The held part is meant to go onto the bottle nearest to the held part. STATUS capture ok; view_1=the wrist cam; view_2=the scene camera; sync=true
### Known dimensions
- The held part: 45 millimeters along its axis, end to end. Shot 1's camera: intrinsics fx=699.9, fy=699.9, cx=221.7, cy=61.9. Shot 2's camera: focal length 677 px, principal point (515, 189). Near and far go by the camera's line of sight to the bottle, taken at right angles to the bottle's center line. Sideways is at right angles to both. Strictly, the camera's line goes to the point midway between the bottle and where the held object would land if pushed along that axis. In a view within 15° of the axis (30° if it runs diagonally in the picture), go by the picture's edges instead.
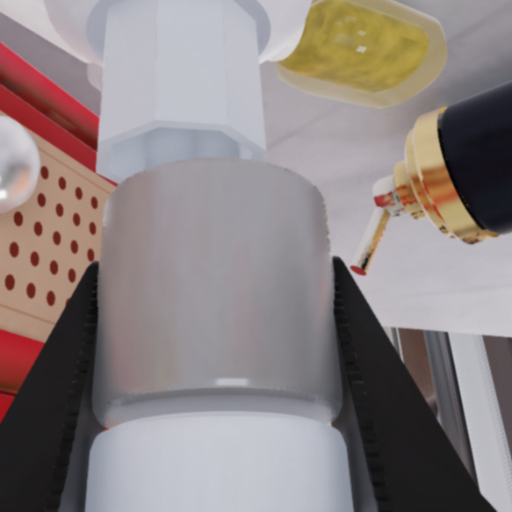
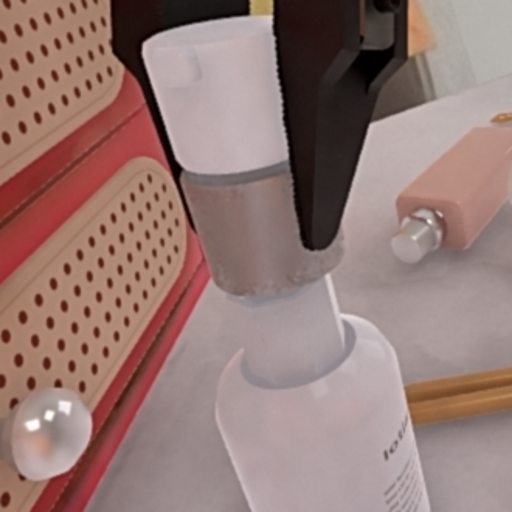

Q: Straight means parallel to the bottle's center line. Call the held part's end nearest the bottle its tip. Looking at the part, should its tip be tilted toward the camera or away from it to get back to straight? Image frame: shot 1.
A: toward

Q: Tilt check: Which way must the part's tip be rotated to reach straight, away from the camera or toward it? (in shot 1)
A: The tip must be rotated 2° toward the camera.

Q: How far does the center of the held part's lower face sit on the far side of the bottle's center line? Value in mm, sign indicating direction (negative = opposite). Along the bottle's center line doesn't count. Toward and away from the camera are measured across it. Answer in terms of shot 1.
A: +1.5

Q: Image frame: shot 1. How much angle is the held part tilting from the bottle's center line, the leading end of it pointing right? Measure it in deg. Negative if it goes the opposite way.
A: +1

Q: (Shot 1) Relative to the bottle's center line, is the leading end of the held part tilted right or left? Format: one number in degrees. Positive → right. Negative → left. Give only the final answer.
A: +1

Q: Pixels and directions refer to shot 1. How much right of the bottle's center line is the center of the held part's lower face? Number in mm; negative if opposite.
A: +4.0
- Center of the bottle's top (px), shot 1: (179, 162)
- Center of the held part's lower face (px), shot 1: (215, 206)
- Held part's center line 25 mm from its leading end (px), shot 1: (218, 456)
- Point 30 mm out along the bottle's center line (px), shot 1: (180, 458)
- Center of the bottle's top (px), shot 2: (277, 277)
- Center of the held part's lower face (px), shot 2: (282, 263)
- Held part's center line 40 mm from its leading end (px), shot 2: (225, 57)
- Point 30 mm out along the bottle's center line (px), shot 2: (235, 138)
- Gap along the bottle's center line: 4.9 mm
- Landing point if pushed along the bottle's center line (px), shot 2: (288, 284)
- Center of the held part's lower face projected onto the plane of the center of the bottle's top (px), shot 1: (214, 167)

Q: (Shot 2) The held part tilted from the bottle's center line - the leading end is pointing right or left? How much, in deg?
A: Left, 1 deg
